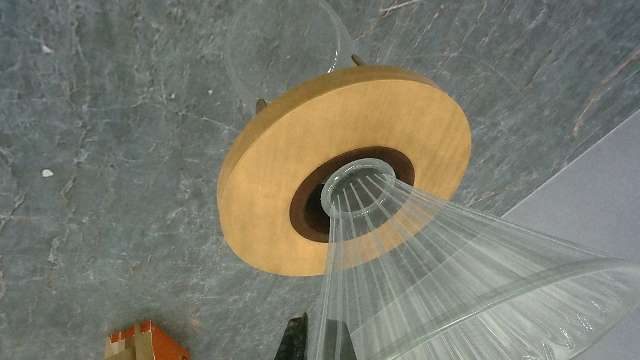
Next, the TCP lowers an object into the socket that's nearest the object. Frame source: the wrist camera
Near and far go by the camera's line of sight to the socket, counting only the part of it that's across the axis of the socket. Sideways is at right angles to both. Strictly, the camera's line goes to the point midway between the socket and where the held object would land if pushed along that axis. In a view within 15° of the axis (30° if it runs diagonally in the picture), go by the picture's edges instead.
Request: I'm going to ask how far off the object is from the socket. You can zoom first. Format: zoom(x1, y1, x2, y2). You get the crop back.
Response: zoom(210, 10, 560, 360)
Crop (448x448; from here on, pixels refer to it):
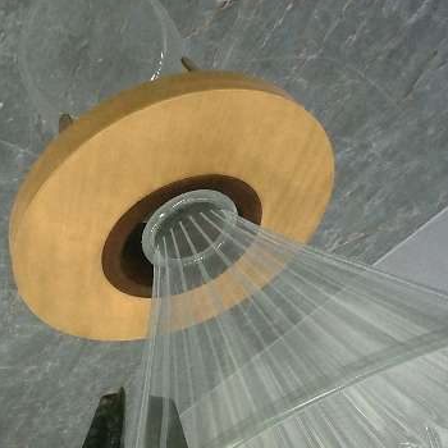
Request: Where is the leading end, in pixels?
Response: (188, 229)
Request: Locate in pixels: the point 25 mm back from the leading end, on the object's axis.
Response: (221, 284)
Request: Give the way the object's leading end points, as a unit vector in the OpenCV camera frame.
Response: [-0.30, -0.62, 0.72]
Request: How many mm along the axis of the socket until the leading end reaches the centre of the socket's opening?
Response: 5 mm
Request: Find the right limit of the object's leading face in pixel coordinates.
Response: (233, 204)
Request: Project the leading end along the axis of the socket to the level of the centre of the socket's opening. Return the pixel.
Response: (183, 219)
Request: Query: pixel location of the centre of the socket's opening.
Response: (184, 243)
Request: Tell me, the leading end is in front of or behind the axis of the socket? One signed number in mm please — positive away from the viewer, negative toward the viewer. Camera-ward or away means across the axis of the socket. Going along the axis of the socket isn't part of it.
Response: -12
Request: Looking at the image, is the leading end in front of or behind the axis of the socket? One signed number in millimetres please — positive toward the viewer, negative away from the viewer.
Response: 12
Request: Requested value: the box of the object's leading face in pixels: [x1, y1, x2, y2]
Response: [140, 188, 235, 265]
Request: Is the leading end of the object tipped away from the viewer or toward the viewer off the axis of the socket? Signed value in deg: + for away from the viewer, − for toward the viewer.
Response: 3.4
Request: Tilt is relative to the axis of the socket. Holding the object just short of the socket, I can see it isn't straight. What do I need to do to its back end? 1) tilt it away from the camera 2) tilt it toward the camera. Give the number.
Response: 1
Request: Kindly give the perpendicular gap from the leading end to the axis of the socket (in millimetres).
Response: 13
